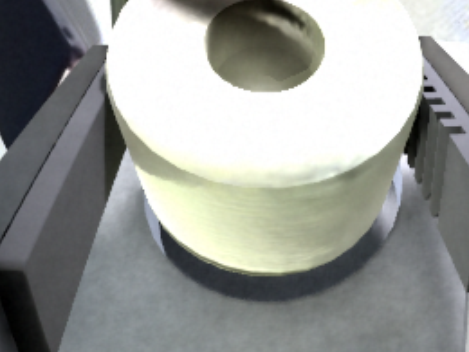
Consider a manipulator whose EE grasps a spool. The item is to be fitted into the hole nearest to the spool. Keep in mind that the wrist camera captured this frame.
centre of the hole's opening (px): (270, 176)
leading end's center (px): (266, 158)
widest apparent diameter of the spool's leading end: 246 px
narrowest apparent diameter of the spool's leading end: 217 px
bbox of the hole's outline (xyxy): [144, 75, 402, 302]
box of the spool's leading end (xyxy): [143, 60, 388, 278]
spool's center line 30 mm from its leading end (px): (265, 42)
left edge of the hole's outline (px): (141, 202)
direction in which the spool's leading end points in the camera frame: [-0.01, 0.53, 0.85]
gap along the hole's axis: 5.5 mm
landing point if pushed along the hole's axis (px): (269, 175)
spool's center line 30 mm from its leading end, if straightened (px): (240, 32)
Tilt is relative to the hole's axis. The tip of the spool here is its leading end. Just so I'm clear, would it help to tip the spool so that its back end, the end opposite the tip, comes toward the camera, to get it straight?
No
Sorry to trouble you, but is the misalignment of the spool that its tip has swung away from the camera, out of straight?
Yes
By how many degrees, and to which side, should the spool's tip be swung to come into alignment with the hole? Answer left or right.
5 degrees, right
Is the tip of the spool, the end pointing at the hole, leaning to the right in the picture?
No
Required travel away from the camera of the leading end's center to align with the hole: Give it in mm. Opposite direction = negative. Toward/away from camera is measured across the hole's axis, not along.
-0.2
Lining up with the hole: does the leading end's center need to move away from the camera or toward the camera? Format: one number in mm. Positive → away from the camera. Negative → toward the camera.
-0.2
